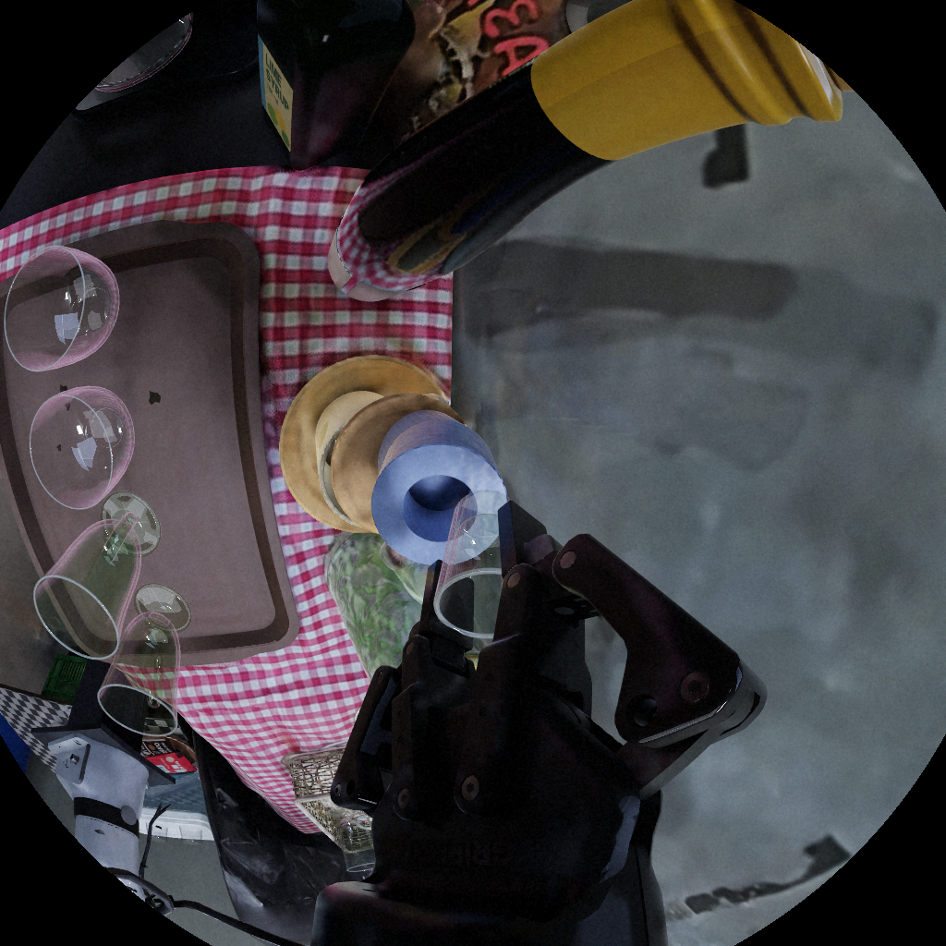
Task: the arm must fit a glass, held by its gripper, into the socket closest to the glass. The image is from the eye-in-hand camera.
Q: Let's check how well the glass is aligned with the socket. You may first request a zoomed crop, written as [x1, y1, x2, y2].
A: [360, 410, 670, 720]
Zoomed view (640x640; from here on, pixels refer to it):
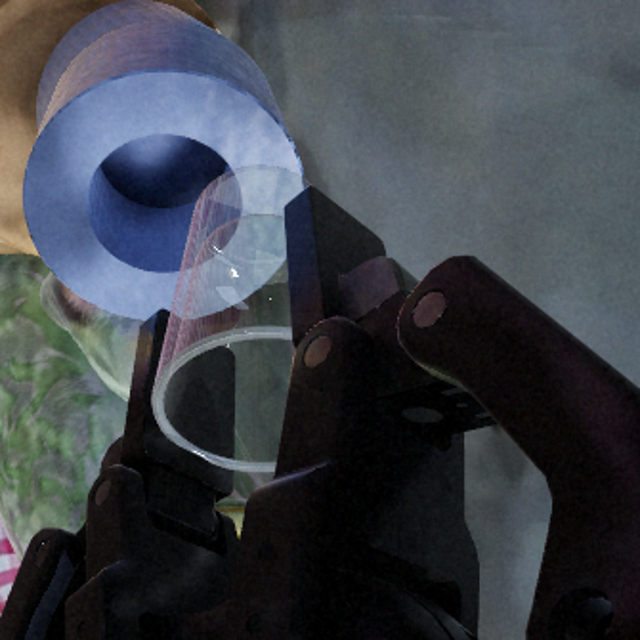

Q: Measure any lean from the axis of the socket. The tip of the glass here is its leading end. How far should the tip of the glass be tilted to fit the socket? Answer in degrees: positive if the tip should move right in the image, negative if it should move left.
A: -7°

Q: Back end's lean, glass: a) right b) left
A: b

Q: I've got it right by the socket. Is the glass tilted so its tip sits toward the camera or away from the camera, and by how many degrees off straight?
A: Tip toward the camera, 7°

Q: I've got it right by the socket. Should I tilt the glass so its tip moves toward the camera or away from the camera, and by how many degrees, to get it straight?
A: Tip away from the camera, 7°

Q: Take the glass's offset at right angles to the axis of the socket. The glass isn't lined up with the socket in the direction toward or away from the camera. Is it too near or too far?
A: Too far
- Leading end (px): (259, 217)
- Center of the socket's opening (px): (164, 206)
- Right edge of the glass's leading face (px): (325, 212)
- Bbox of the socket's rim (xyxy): [86, 133, 242, 272]
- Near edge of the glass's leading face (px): (253, 161)
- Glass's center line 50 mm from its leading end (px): (263, 383)
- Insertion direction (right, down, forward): [-0.09, -0.37, 0.93]
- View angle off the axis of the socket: 27°
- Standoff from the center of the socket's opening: 5.2 mm
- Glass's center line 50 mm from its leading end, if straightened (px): (294, 353)
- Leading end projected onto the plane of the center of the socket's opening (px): (257, 206)
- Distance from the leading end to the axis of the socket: 21.6 mm
